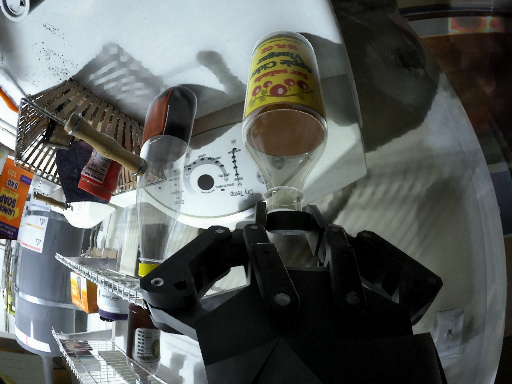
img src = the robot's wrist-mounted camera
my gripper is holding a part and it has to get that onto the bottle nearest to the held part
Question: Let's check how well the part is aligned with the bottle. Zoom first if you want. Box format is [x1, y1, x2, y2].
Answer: [240, 180, 340, 280]
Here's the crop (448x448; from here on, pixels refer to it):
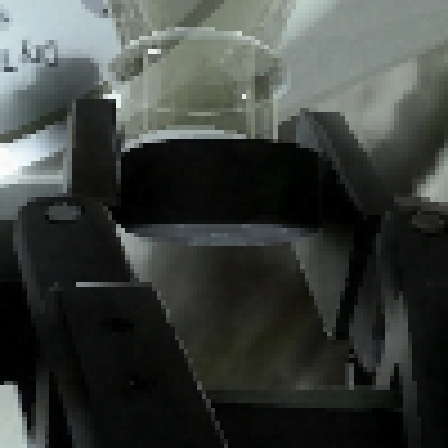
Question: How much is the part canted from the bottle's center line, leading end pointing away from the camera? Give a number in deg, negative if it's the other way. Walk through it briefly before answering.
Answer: If it were straight, the part would be seen about 74° from end-on
It's seen about 79° from end-on
Its back end leans 79 - 74 = 5° further from the camera, so its leading end points nearer to the camera
So: -5
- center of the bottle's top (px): [196, 152]
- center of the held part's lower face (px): [221, 157]
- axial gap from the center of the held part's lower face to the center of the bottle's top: 1.5 mm
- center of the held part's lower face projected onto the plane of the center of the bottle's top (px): [221, 148]
